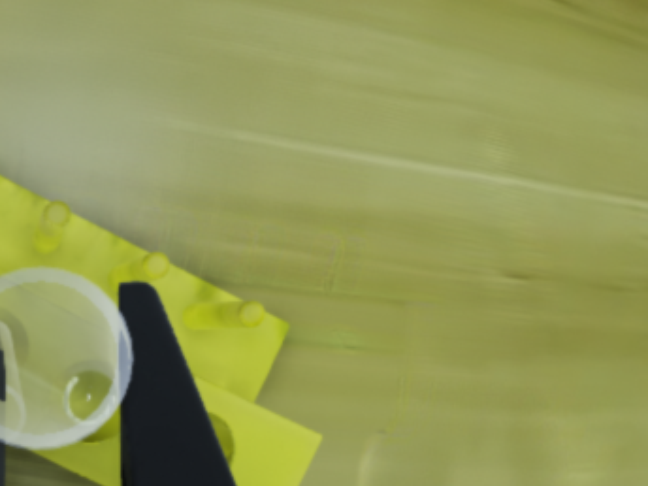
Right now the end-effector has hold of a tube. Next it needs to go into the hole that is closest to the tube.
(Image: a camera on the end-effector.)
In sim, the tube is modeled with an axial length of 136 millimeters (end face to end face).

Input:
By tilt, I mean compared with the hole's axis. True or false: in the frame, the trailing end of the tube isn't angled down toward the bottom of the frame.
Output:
True
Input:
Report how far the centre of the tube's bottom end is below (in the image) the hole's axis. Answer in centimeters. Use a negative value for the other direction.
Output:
-0.20
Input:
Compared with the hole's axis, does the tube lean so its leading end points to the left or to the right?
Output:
Right
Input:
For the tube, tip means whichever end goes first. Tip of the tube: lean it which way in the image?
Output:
Left
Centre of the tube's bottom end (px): (90, 398)
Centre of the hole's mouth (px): (92, 402)
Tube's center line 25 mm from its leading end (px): (87, 395)
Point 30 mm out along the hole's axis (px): (107, 414)
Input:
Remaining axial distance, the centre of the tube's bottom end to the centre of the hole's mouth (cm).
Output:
Hard to tell from nearly end-on: about 0.30 to 2.50 cm. A look from the side would settle it.
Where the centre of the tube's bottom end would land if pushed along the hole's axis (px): (86, 394)
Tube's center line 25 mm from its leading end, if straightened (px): (103, 408)
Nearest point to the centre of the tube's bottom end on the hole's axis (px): (96, 405)
